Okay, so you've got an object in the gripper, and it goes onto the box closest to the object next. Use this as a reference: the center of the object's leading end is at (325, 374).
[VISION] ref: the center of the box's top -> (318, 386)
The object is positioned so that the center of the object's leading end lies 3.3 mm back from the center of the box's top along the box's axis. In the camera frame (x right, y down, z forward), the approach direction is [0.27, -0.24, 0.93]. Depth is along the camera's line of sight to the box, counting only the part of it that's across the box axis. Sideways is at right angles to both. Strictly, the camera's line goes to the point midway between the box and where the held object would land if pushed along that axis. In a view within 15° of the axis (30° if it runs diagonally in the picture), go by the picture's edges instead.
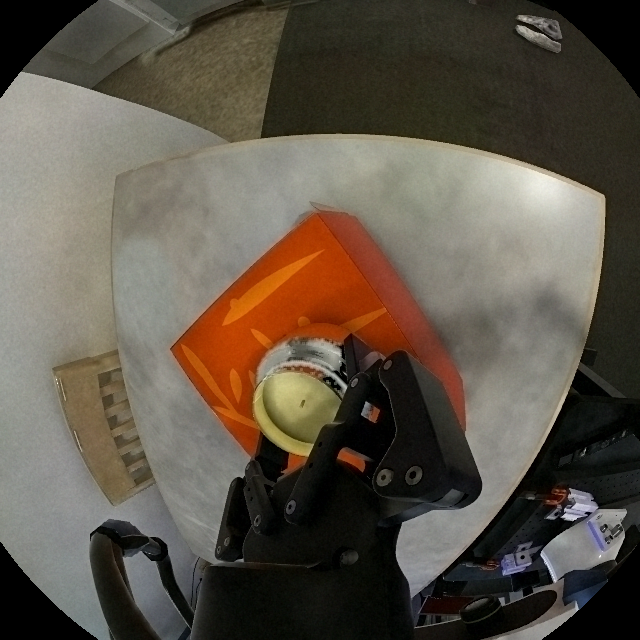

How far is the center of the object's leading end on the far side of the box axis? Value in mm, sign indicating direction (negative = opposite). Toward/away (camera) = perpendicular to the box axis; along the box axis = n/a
-15.2

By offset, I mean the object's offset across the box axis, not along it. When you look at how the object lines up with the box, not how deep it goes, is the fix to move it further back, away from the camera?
Yes

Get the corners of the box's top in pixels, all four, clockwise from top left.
(188, 328), (315, 210), (467, 438), (320, 494)

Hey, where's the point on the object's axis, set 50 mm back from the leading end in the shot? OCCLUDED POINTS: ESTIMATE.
(304, 408)

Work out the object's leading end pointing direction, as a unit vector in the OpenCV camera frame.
[0.27, -0.23, 0.93]

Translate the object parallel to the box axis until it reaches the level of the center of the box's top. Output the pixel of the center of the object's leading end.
(327, 372)
